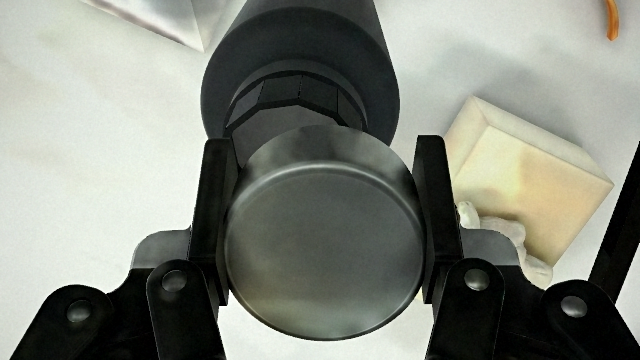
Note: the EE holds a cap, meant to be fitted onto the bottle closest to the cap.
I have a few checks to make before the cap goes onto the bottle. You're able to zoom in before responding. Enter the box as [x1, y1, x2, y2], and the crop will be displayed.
[150, 0, 510, 360]
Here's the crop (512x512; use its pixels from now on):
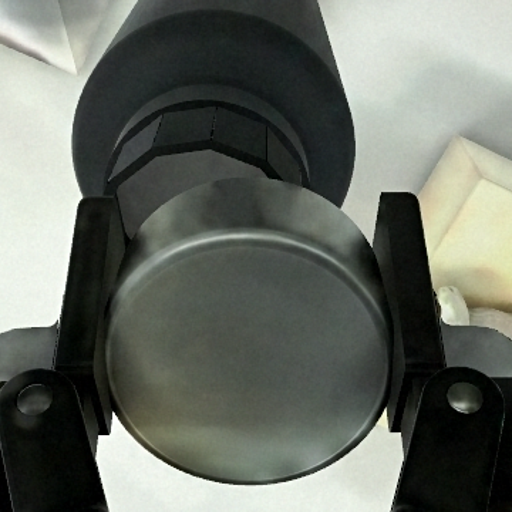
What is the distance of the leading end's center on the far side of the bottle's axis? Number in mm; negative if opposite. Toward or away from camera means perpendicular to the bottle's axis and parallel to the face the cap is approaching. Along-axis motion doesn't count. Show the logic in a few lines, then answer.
Leading end at (249, 302), bottle at (200, 244)
Gap along the axis ≈ 15.4 mm
Pushed straight on, it lands at (250, 265)
Its miss has a component of 18.0 px further from the camera
Scale that way ≈ 4.48 px/mm
Offset = 18.0 / 4.48 = 4.0 mm
Answer: 4.0
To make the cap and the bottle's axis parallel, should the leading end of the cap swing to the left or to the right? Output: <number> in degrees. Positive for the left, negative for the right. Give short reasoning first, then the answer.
Leading end at (249, 302)
20 mm back along its center line: (246, 357)
If it were straight, that would be at (248, 359)
The difference has a component of 2.6 px to the left
At about 5.96 px/mm, that's 2.6 / 5.96 = 0.4 mm
Its back end leans asin(0.4 / 20) = 1° that way, so its leading end points to the right
Answer: 1
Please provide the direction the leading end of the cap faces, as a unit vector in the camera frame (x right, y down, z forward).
[0.04, -0.41, 0.91]
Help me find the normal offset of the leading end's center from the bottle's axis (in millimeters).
11.1 mm
